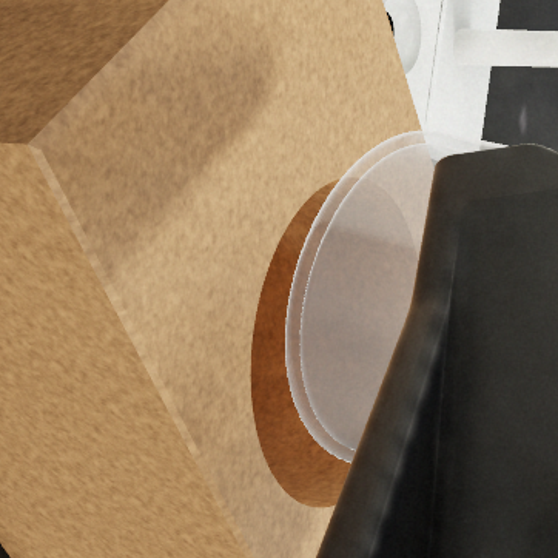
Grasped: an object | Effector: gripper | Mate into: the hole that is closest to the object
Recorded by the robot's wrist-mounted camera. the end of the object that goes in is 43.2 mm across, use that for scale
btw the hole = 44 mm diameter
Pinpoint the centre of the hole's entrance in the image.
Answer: (345, 341)
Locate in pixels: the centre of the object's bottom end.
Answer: (380, 292)
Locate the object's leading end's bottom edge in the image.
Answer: (343, 449)
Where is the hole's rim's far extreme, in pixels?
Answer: (420, 347)
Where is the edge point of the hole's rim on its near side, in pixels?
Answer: (252, 334)
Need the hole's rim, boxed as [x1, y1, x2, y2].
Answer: [250, 177, 422, 506]
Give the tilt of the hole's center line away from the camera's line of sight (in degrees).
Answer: 60°
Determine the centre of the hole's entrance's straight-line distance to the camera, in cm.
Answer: 18.8 cm
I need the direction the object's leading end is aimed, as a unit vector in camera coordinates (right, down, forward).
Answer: [-0.88, -0.21, 0.43]
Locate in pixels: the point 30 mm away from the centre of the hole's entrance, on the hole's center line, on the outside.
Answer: (554, 366)
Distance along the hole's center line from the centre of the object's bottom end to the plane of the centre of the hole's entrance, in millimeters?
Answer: 7.1 mm
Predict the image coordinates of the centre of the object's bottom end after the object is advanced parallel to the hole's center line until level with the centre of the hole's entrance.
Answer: (332, 287)
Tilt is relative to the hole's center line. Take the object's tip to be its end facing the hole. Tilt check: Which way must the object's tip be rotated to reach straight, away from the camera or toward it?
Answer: The tip must be rotated 4° toward the camera.
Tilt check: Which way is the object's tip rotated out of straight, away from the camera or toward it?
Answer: The tip is rotated 4° away from the camera.
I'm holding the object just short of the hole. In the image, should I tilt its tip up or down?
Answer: Down
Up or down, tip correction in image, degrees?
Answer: Down 8°
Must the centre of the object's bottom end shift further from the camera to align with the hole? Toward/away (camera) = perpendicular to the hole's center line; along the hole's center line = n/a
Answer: yes
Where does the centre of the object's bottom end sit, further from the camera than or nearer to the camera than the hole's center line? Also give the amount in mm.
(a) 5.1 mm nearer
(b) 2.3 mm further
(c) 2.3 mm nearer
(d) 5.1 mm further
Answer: a
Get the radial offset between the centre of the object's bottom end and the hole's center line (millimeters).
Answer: 8.6 mm
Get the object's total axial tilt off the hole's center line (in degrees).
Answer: 9°
